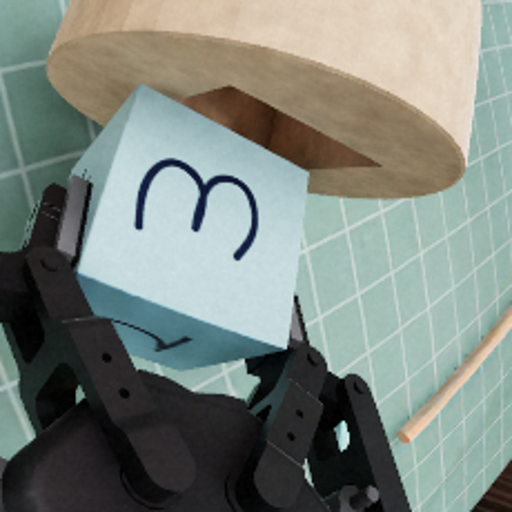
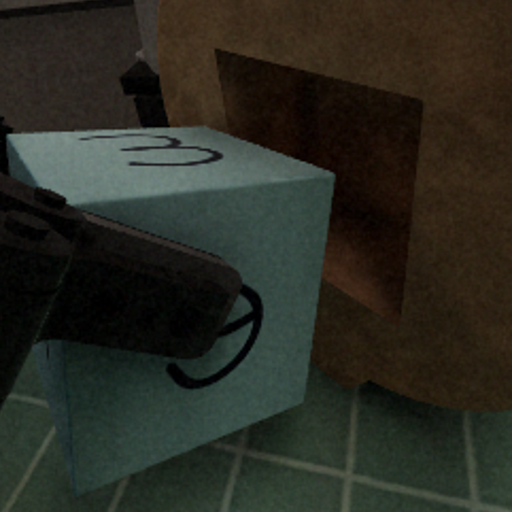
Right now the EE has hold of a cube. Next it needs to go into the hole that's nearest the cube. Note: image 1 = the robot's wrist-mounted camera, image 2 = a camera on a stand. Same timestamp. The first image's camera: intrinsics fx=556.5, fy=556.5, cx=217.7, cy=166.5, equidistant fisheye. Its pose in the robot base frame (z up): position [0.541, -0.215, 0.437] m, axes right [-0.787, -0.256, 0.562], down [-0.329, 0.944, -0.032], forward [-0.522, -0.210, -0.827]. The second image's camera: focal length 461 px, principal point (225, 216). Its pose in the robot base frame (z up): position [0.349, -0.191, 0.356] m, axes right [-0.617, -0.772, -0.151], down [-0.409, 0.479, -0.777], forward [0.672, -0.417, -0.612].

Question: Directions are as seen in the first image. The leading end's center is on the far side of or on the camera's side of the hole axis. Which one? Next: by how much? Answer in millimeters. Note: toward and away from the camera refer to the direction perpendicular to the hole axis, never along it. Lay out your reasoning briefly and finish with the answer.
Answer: The first image: leading end at (181, 169), hole at (249, 138)
The second image: leading end at (250, 250), hole at (305, 185)
Let g be the gap along the axis, d the offset away from the first image's camera, and s the offset to the right in the first image
s ≈ -21.5 mm
In the first image it looks 18.1 mm out along the axis: 0.96 g + 0.27 d + 0.01 s = 18.1
In the second image it looks 8.1 mm across the axis (down is positive): 0.97 d + 0.23 s = 8.1
Solving: g = 15.3 mm, d = 13.4 mm
Final answer: Far side, 13.4 mm
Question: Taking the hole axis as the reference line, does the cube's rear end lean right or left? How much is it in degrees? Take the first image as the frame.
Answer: Right, 2 deg
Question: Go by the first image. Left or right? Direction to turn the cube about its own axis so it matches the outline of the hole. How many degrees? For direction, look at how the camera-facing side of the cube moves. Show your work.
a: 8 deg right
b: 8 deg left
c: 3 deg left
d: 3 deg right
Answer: Across its leading end, its midline runs from (101, 130) to (254, 205)
Matched to the hole, that would run from (106, 125) to (247, 208)
So it's rolled about 8° left
Final answer: a
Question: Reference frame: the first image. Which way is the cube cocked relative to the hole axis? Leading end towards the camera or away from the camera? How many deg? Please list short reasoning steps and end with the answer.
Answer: If it were straight, the cube would be seen about 79° from end-on
It's seen about 58° from end-on
Its rear end leans 79 - 58 = 21° towards the camera, so its leading end points away from the camera
Final answer: Away, 21 deg
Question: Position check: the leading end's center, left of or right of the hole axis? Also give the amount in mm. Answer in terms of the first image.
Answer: Left, 21.5 mm
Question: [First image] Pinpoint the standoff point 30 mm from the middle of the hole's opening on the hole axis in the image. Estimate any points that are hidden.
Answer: (229, 217)
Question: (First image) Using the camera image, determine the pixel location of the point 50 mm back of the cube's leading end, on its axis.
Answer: (151, 290)
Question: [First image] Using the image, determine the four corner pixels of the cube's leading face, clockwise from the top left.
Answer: (140, 81), (309, 171), (210, 231), (72, 168)
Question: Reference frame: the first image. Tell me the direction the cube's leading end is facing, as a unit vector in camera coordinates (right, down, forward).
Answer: [0.18, -0.82, 0.55]
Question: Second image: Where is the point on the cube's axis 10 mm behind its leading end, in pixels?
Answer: (223, 255)
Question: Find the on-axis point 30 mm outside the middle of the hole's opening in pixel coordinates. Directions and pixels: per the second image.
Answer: (226, 235)
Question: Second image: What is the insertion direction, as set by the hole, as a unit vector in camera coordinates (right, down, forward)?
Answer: [0.77, -0.48, 0.42]
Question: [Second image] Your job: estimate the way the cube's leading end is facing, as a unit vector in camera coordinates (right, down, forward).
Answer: [0.87, -0.13, 0.48]
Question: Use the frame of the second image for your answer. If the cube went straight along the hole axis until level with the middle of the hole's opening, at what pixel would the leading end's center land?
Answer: (283, 227)
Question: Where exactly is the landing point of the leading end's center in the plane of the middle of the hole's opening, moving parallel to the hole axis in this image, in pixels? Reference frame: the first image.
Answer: (192, 132)
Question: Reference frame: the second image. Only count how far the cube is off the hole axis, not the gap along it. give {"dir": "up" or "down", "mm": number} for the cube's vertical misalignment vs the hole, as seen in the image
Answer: {"dir": "down", "mm": 7.3}
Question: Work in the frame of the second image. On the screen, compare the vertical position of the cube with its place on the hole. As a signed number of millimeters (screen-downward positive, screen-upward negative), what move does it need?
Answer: -7.3 mm
